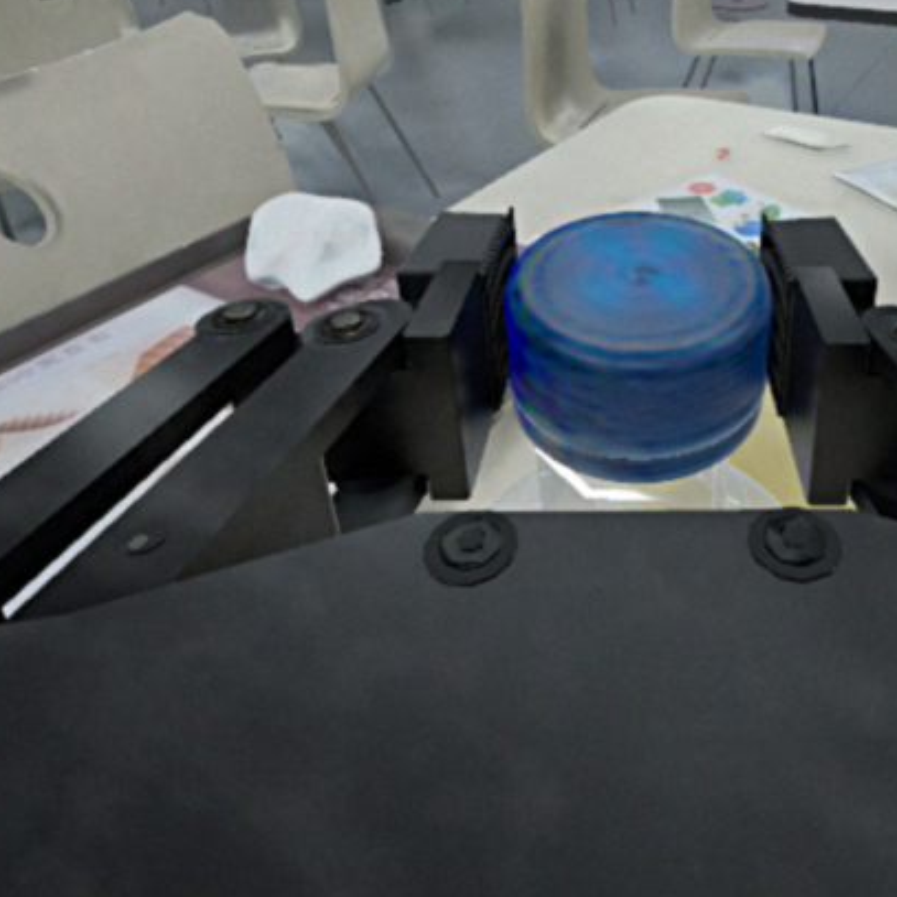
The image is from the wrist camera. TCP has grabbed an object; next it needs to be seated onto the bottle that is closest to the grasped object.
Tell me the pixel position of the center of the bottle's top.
[634, 426]
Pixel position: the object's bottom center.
[637, 384]
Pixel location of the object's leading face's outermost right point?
[761, 384]
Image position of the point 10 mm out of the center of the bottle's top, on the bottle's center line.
[634, 366]
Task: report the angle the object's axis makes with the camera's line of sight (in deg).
46.2°
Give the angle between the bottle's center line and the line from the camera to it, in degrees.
46.9°
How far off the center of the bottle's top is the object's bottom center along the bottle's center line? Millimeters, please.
8 mm
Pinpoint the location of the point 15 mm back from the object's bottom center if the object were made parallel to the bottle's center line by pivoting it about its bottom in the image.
[636, 283]
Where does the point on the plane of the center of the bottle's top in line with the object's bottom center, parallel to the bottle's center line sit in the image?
[637, 429]
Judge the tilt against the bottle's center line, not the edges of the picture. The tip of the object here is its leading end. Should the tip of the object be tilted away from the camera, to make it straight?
No
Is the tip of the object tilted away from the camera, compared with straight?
Yes
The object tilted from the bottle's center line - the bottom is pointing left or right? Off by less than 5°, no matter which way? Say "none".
none
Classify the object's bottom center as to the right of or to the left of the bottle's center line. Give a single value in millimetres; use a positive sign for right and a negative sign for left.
0
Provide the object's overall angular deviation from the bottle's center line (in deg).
3.9°
